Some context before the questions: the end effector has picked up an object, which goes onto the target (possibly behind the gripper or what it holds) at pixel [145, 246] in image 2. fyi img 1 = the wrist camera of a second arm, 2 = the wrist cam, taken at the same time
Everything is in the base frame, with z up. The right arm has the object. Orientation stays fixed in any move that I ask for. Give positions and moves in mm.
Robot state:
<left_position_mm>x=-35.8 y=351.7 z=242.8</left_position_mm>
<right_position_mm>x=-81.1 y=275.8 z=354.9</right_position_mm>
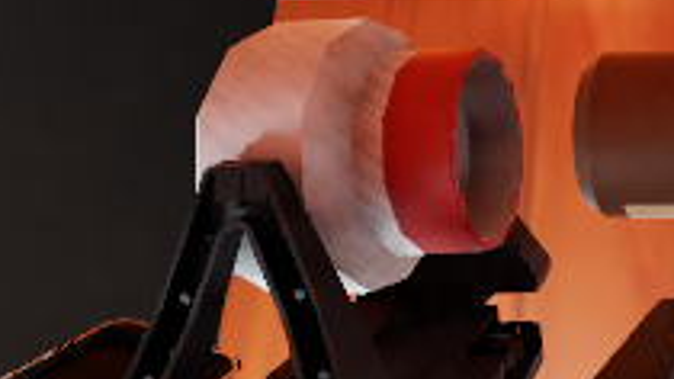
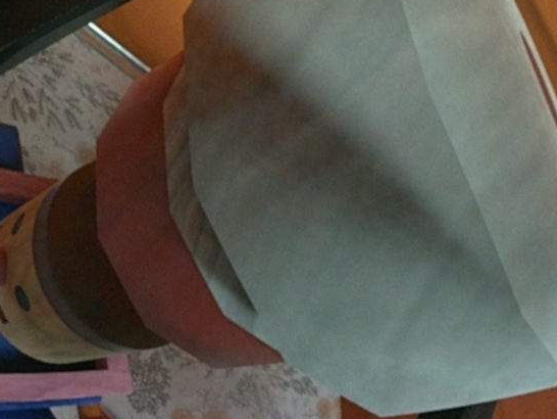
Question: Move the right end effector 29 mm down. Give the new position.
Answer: x=-81.1 y=275.8 z=325.9
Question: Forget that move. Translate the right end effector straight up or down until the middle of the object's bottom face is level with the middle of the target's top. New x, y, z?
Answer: x=-81.1 y=275.8 z=325.7
